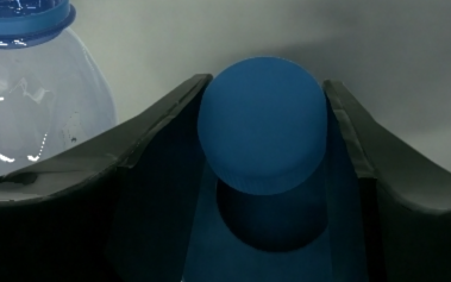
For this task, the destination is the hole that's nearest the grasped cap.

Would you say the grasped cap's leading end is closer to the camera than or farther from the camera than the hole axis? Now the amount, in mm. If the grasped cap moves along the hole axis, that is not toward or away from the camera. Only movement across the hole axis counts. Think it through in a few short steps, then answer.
Leading end at (266, 131), hole at (278, 185)
Gap along the axis ≈ 26.6 mm
Pushed straight in, it lands at (260, 163)
Its miss has a component of 18.2 px farther from the camera
Scale that way ≈ 3.38 px/mm
Offset = 18.2 / 3.38 = 5.4 mm
So: farther, 5.4 mm
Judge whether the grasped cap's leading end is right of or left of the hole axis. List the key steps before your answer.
Leading end at (266, 131), hole at (278, 185)
Gap along the axis ≈ 26.6 mm
Pushed straight in, it lands at (260, 163)
Its miss has a component of 21.4 px left
Scale that way ≈ 3.35 px/mm
Offset = 21.4 / 3.35 = 6.4 mm
So: left
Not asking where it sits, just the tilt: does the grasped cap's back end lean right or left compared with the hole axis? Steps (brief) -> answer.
Leading end at (266, 131)
10 mm back along its center line: (262, 115)
If it were straight, that would be at (268, 117)
The difference has a component of 5.8 px left
At about 4.12 px/mm, that's 5.8 / 4.12 = 1.4 mm
Its back end leans asin(1.4 / 10) = 8° that way, so its leading end points right
So: left
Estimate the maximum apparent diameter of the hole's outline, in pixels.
126 px
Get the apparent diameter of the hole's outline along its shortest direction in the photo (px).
123 px
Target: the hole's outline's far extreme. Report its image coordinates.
(289, 128)
